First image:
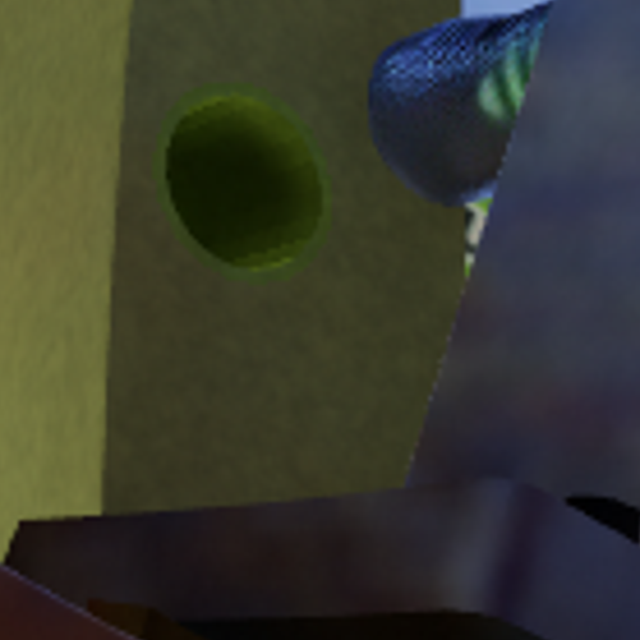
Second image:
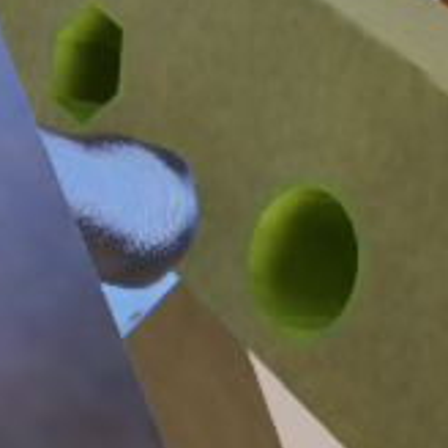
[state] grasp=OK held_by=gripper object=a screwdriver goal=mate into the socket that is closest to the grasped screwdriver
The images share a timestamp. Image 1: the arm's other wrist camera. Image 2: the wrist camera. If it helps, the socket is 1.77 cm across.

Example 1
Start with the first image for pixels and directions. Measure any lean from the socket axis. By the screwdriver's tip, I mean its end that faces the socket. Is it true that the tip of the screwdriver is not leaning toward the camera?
No
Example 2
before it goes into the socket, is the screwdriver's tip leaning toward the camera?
yes
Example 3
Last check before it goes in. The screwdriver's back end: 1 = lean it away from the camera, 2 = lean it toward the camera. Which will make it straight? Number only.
2
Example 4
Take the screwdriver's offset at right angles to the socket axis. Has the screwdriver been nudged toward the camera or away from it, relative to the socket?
Away from it
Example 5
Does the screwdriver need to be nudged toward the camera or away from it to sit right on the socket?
Toward it
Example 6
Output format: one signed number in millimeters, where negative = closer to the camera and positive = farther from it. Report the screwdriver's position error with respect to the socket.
2.9
